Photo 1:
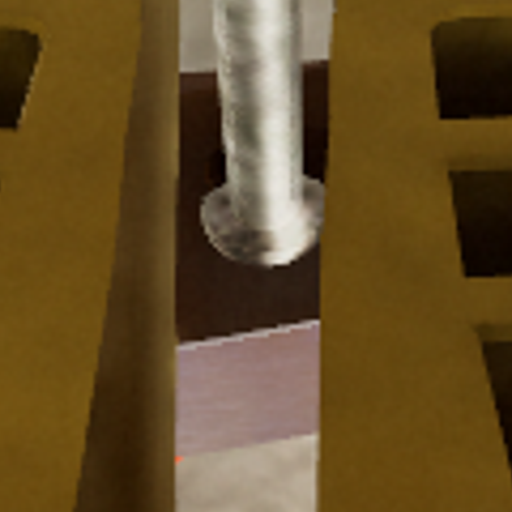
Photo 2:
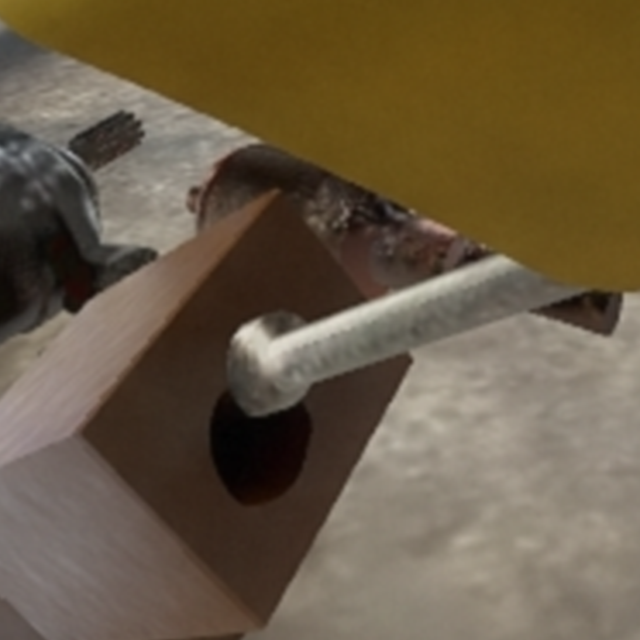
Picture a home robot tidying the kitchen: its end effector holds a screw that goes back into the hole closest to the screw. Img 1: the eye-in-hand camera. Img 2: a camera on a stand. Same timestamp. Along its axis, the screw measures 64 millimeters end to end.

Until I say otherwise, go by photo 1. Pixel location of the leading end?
(268, 226)
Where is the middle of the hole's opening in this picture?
(287, 180)
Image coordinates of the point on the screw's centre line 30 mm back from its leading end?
(259, 41)
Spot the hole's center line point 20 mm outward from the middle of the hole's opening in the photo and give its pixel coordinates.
(279, 71)
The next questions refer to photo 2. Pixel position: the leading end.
(260, 365)
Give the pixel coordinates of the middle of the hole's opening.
(259, 437)
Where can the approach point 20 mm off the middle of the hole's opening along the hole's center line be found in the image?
(440, 377)
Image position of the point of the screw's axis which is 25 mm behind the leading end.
(505, 279)
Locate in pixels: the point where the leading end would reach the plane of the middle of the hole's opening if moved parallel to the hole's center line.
(235, 376)
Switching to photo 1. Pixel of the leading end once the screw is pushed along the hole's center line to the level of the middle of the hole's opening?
(270, 241)
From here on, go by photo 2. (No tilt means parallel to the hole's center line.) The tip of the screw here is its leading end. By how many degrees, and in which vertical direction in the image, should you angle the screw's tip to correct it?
2° down
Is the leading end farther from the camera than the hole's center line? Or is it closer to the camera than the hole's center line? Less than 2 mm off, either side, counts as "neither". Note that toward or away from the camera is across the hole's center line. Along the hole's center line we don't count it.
neither
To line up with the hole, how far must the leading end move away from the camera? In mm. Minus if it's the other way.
0.2
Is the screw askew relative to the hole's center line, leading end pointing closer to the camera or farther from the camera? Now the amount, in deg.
farther, 1 deg
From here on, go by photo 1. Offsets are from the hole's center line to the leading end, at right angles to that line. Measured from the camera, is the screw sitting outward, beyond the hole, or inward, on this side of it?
Inward
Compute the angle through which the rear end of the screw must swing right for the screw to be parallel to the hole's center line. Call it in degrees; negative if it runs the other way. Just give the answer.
-1
